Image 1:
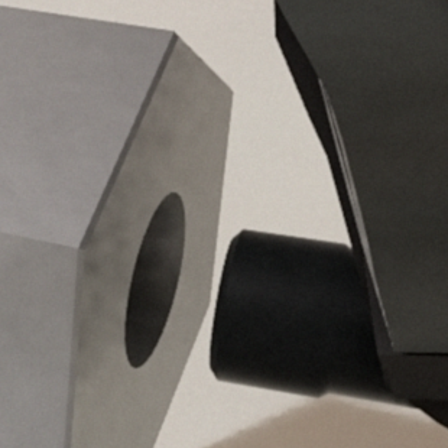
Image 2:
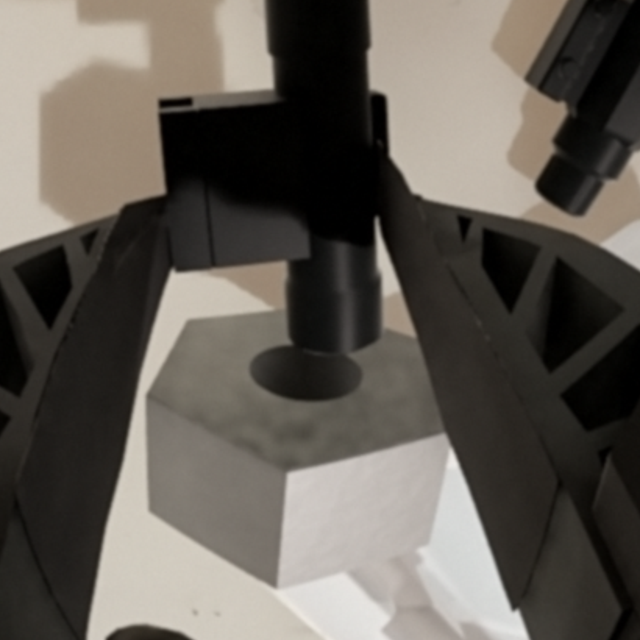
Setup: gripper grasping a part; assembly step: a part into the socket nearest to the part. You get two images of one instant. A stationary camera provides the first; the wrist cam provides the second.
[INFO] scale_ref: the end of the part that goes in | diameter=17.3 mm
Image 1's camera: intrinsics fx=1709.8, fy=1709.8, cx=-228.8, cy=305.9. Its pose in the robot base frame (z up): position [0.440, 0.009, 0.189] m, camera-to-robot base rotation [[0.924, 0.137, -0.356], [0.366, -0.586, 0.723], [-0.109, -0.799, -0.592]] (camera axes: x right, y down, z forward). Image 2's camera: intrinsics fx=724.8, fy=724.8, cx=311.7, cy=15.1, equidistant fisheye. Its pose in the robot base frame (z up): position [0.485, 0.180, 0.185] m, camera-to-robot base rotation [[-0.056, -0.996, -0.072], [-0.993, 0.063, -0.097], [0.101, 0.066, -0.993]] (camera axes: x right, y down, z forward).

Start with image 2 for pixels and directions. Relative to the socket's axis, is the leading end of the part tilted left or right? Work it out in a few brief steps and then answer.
Leading end at (336, 335)
50 mm back along its center line: (319, 60)
If it were straight, that would be at (362, 61)
The difference has a component of 42.6 px left
At about 6.1 px/mm, that's 42.6 / 6.1 = 7.0 mm
Its tail end leans asin(7.0 / 50) = 8° that way, so its leading end points right
=> Right
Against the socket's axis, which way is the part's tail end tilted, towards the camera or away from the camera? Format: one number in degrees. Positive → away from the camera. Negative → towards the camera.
1
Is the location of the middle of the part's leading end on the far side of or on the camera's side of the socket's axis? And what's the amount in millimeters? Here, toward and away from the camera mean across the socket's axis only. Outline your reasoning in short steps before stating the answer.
Image 2: leading end at (336, 335), socket at (306, 371)
Image 1: leading end at (221, 303), socket at (155, 280)
Let g be the gap along the axis, d the offset away from image 2's camera, and s the offset to the right in image 2
s ≈ 4.8 mm
In image 2 it looks 7.0 mm out along the axis: 0.85 g + 0.52 d - 0.01 s = 7.0
In image 1 it looks 1.0 mm across the axis (down is positive): 0.88 d + 0.47 s = 1.0
Solving: g = 9.2 mm, d = -1.4 mm
=> Camera's side, 1.4 mm
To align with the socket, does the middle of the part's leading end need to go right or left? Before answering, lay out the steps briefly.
Leading end at (336, 335), socket at (306, 371)
Gap along the axis ≈ 9.2 mm
Pushed straight in, it lands at (331, 377)
Its miss has a component of 26.1 px right
Scale that way ≈ 5.42 px/mm
Offset = 26.1 / 5.42 = 4.8 mm
=> Left
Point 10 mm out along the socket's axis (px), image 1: (240, 298)
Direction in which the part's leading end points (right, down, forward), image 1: [-0.93, -0.16, 0.34]
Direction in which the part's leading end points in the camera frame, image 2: [0.06, 1.00, 0.04]
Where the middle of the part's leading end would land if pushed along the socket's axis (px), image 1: (143, 286)
